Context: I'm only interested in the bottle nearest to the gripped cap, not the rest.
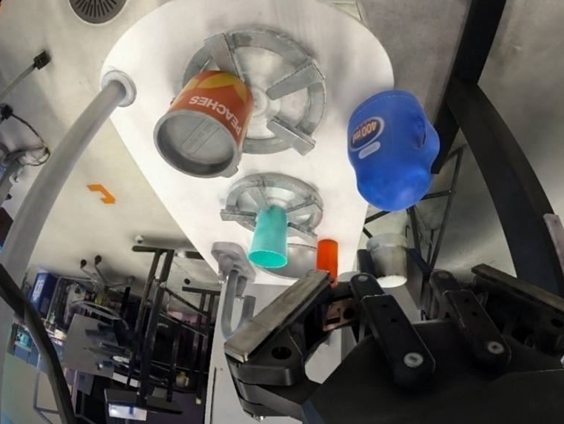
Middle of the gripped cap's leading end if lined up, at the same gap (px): (406, 244)
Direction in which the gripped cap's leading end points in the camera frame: [0.01, -0.86, 0.51]
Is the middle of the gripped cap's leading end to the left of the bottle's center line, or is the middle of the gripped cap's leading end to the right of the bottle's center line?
Left
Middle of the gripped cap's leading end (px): (386, 243)
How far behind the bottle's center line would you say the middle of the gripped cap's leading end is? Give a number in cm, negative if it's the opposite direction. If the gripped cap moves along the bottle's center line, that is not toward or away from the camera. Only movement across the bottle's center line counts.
-0.49
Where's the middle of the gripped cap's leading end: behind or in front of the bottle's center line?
In front
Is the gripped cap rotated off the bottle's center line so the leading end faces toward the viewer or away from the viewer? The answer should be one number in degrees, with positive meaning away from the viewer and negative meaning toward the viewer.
-1
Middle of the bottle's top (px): (400, 204)
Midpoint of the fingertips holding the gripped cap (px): (385, 263)
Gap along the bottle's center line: 3.09 cm
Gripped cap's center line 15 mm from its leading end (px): (388, 266)
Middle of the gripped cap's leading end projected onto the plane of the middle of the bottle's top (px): (382, 202)
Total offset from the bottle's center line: 1.27 cm
